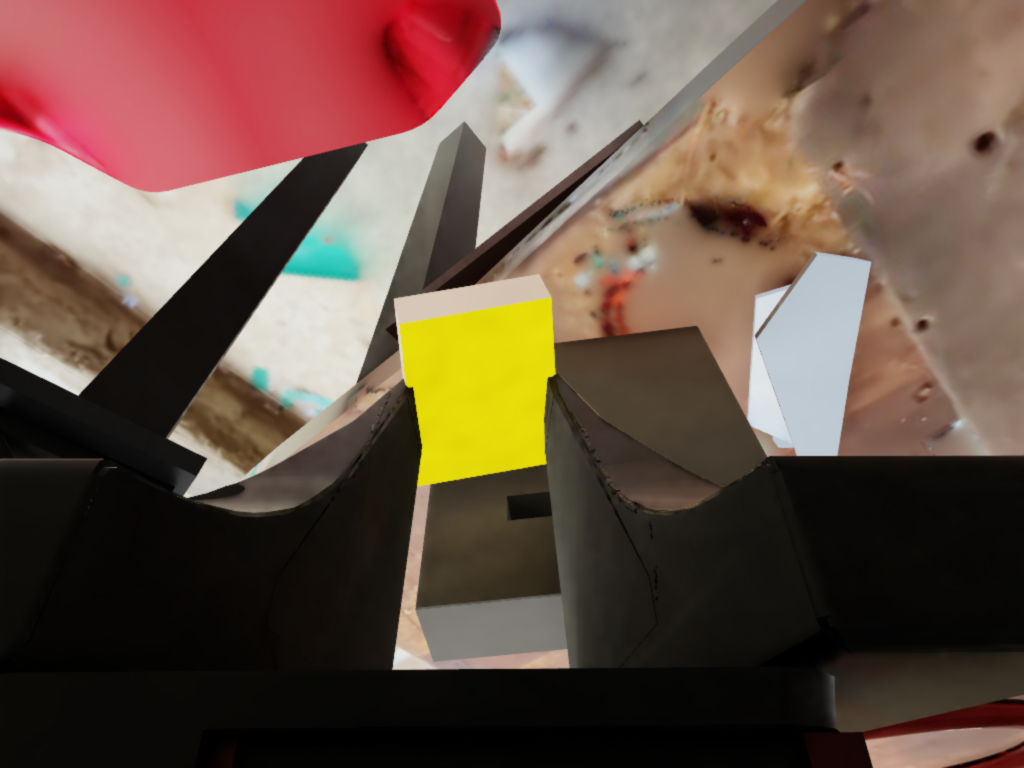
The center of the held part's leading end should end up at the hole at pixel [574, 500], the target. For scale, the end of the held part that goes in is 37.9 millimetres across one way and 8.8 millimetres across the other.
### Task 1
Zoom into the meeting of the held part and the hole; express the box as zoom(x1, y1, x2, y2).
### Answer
zoom(300, 100, 870, 670)
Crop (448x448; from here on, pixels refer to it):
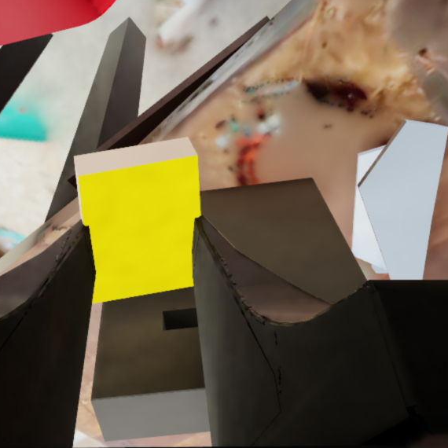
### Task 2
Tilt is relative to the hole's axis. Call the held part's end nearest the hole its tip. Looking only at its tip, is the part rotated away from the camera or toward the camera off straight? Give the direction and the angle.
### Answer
Away from the camera, 8.7°
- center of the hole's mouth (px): [216, 315]
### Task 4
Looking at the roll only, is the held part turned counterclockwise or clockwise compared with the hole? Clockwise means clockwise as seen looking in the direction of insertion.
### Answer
counterclockwise
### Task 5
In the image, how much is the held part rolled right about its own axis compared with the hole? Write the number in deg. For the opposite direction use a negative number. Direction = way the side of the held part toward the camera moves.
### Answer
13.3
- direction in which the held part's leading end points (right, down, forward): [-0.05, 0.74, 0.67]
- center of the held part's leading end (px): [146, 283]
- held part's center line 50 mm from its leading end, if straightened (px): [119, 148]
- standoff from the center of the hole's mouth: 21.1 mm
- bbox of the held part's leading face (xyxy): [87, 265, 204, 303]
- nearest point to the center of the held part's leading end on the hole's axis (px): [211, 270]
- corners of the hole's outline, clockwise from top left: [162, 311], [267, 300], [272, 318], [162, 330]
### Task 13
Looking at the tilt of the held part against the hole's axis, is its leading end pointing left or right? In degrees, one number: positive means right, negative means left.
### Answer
-9.4
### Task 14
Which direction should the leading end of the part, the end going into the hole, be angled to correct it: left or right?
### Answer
right
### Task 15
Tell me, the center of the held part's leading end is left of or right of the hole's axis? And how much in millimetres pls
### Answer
left, 22.1 mm
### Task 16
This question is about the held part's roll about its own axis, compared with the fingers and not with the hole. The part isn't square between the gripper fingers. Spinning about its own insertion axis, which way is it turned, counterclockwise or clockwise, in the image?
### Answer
counterclockwise
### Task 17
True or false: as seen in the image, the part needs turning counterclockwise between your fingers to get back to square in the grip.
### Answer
False
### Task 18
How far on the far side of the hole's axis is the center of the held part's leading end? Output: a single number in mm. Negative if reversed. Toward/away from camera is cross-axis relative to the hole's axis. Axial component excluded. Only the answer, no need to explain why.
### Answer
-1.8
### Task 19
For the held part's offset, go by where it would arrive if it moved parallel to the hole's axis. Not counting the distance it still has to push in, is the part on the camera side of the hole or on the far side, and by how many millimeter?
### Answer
On the camera side, 1.8 mm.
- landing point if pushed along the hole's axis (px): [155, 327]
